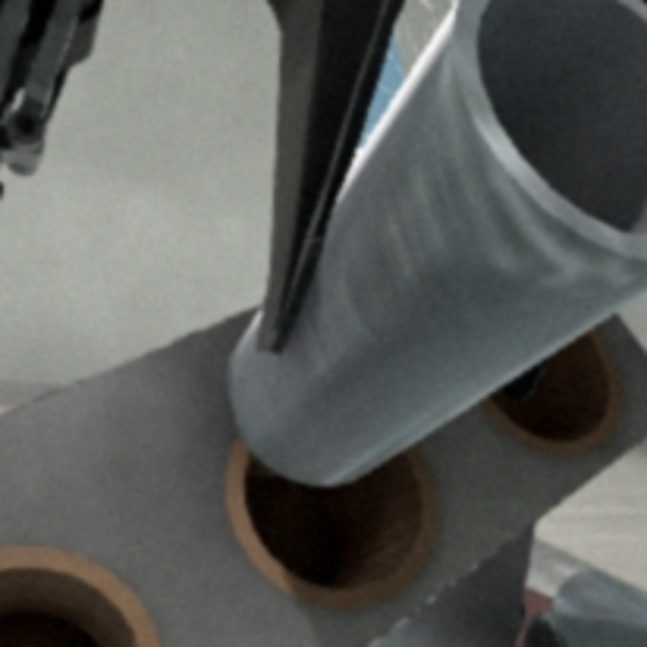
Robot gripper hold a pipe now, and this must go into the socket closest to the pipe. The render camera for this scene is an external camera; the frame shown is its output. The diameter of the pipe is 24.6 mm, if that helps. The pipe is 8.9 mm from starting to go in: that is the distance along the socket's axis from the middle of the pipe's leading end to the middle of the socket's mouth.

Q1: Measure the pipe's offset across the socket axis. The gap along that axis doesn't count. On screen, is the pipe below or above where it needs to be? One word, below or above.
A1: above
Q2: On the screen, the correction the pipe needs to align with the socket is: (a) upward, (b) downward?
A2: (b) downward
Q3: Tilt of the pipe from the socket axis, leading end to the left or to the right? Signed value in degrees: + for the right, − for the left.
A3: -1.3
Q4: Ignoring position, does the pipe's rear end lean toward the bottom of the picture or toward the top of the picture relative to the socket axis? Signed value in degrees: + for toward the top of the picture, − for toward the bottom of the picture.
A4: -2.5
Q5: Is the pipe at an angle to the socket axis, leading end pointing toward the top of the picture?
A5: yes
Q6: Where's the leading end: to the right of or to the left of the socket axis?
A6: left
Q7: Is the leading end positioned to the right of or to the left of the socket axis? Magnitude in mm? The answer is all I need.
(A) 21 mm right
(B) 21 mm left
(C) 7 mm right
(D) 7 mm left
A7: D
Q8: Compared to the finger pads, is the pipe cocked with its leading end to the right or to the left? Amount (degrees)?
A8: right, 0.1°
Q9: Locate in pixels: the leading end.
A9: (313, 397)
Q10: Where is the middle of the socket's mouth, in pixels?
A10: (336, 494)
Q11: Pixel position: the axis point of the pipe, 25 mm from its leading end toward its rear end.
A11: (405, 305)
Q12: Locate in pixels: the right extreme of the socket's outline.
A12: (422, 504)
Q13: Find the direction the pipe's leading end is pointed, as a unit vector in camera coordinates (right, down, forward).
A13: [-0.35, 0.28, 0.89]
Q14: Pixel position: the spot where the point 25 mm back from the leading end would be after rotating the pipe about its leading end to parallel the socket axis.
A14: (400, 295)
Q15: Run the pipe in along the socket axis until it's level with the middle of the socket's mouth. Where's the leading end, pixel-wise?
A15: (292, 423)
